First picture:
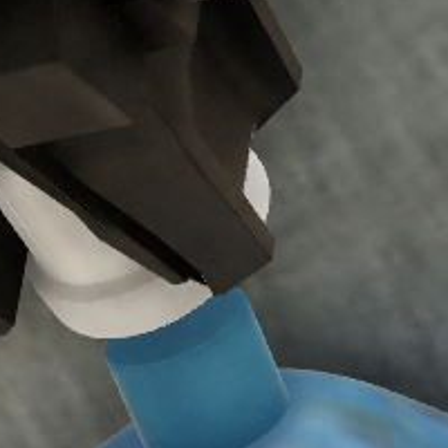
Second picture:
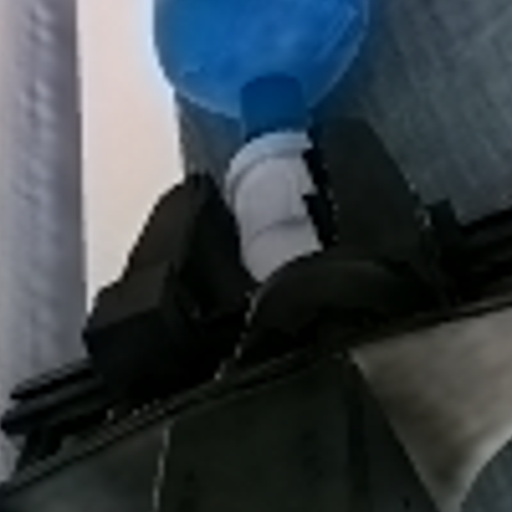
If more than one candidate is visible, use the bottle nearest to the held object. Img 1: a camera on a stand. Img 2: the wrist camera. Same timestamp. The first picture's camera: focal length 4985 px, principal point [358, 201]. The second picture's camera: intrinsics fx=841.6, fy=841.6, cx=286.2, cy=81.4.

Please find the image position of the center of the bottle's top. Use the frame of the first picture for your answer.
[173, 322]

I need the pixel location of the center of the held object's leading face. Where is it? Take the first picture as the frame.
[160, 241]

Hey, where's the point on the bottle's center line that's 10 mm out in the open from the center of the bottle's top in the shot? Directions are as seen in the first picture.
[137, 238]

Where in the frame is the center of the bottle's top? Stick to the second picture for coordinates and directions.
[279, 139]

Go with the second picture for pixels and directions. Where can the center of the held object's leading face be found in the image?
[286, 176]

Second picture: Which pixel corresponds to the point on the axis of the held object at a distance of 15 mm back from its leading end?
[291, 226]

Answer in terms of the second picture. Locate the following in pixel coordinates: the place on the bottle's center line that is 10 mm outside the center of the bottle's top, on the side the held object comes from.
[287, 178]

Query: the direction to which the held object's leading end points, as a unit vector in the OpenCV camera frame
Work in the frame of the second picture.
[-0.06, -0.56, 0.83]

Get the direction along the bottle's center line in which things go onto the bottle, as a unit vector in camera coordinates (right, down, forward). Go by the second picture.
[-0.16, -0.78, 0.61]

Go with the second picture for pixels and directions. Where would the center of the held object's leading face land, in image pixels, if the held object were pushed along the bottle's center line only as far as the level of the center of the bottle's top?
[281, 146]

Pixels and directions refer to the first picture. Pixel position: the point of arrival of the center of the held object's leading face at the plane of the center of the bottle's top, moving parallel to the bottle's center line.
[189, 308]

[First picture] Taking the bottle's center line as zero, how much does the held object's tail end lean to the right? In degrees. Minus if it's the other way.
-12

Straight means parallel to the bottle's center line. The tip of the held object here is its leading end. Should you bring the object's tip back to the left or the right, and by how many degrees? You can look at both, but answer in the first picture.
The left, 12°

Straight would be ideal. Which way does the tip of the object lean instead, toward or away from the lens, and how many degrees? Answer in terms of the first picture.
Away from the lens, 14°

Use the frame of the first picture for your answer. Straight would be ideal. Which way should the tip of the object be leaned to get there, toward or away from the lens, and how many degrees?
Toward the lens, 14°

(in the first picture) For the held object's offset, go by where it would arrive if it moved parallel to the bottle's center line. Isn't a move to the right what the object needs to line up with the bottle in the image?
No

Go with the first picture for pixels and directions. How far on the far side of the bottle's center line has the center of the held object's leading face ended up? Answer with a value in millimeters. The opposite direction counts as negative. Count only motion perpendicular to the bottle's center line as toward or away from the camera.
2
